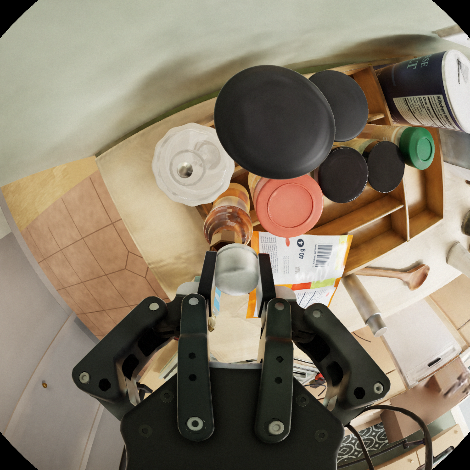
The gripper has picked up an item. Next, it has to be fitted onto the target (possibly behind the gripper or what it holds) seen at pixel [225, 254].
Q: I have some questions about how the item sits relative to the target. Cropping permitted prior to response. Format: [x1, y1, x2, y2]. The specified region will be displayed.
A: [190, 210, 290, 310]
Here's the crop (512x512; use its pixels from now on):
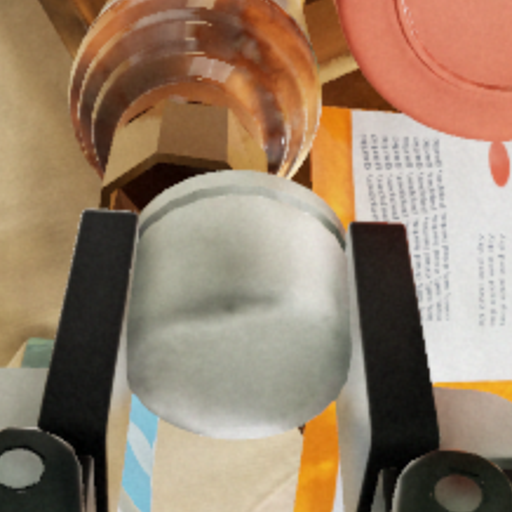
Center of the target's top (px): [180, 229]
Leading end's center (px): [238, 259]
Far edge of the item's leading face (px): [231, 339]
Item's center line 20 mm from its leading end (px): [237, 371]
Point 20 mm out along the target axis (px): [171, 317]
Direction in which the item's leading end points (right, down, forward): [0.01, -0.56, 0.83]
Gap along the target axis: 6.0 mm
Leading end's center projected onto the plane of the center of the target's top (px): [238, 235]
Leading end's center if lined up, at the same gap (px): [178, 254]
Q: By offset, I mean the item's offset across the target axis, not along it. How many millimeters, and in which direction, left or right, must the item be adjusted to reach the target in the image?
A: 7.9 mm, left
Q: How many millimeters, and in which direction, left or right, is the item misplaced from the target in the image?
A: 7.9 mm, right
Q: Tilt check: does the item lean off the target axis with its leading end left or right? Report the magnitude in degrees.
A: Left, 1 degree
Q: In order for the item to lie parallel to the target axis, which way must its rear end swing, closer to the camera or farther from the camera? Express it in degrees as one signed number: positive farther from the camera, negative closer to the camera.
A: -7
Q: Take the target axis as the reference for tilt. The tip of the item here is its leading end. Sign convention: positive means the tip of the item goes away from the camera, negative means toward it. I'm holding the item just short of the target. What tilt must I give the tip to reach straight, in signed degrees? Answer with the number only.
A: 7
